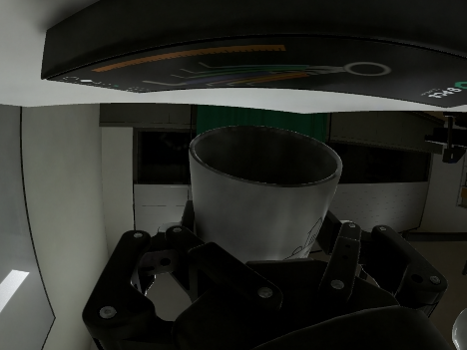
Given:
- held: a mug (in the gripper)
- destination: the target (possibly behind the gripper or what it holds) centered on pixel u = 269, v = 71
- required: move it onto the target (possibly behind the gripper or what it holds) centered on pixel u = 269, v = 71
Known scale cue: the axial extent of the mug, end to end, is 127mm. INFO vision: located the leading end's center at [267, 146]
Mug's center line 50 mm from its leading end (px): [256, 219]
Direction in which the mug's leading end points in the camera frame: [0.02, -0.89, -0.46]
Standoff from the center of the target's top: 37.9 mm
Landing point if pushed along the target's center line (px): [270, 78]
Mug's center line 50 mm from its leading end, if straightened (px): [259, 232]
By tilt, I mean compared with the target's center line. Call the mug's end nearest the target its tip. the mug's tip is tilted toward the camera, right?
yes
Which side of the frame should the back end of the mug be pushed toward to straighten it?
Right
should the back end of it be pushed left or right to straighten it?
right
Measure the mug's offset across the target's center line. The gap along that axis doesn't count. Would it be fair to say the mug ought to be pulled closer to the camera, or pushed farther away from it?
pulled
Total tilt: 17 deg
